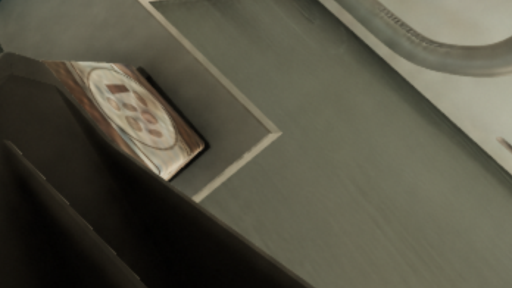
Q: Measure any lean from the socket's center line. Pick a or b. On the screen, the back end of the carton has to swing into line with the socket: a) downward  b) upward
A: b
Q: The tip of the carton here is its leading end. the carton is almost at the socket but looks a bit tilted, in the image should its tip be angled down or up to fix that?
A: its tip should be angled down.
